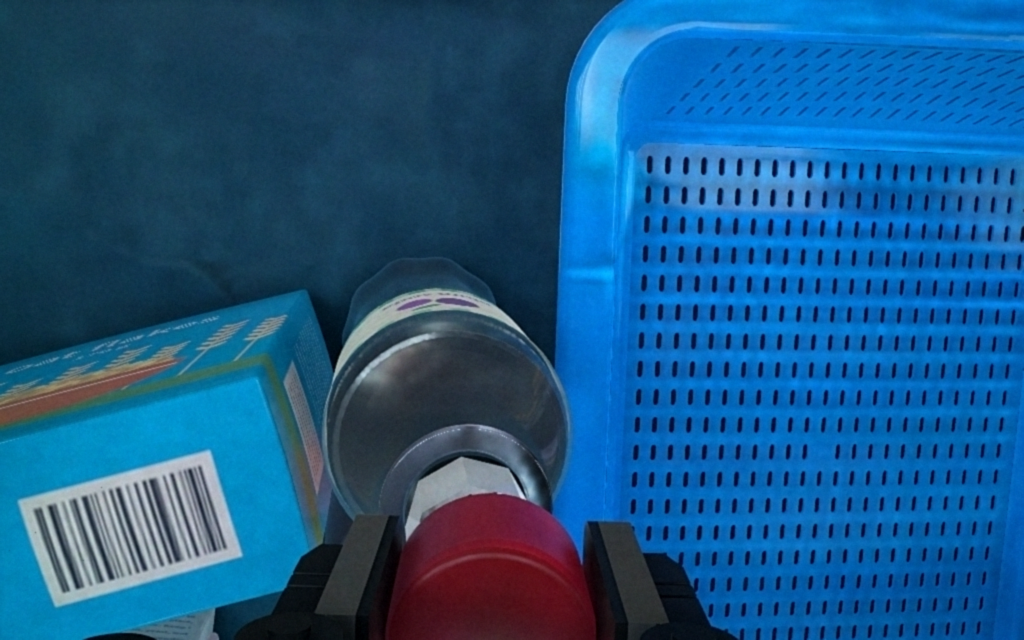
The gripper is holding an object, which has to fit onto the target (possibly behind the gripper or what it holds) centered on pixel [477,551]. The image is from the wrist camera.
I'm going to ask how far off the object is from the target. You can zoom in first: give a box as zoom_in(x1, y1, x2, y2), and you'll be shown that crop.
zoom_in(360, 340, 660, 640)
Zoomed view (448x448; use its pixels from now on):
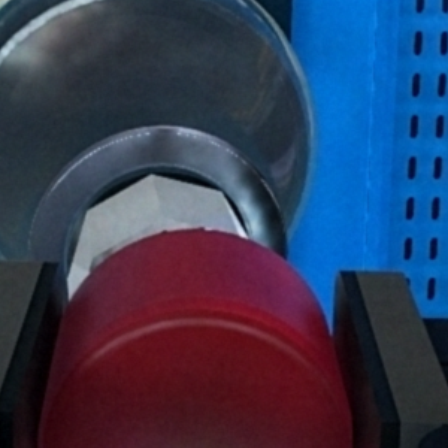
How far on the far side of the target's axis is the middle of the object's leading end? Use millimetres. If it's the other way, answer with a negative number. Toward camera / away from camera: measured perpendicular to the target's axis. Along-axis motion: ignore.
-1.8
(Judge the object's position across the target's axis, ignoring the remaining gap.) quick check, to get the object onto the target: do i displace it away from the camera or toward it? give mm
away from the camera, 1.8 mm
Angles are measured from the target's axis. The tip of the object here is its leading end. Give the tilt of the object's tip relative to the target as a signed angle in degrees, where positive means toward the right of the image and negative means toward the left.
+5°
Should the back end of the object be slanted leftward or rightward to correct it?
It should be slanted rightward.
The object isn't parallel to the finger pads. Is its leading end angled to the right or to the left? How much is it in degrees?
Left, 1°
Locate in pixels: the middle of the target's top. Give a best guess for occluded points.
[174, 316]
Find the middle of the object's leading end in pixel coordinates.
[193, 362]
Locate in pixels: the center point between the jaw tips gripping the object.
[196, 379]
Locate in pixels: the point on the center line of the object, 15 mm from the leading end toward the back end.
[195, 428]
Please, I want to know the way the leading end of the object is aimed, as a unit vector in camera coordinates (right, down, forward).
[-0.03, -0.16, 0.99]
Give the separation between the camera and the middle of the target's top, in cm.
18.0 cm
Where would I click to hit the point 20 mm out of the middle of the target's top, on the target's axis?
[193, 390]
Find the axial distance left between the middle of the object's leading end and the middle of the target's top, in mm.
17.5 mm
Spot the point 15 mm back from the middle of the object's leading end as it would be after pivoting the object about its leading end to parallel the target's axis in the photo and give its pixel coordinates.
[210, 427]
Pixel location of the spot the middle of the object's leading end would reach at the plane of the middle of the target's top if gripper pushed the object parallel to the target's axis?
[177, 300]
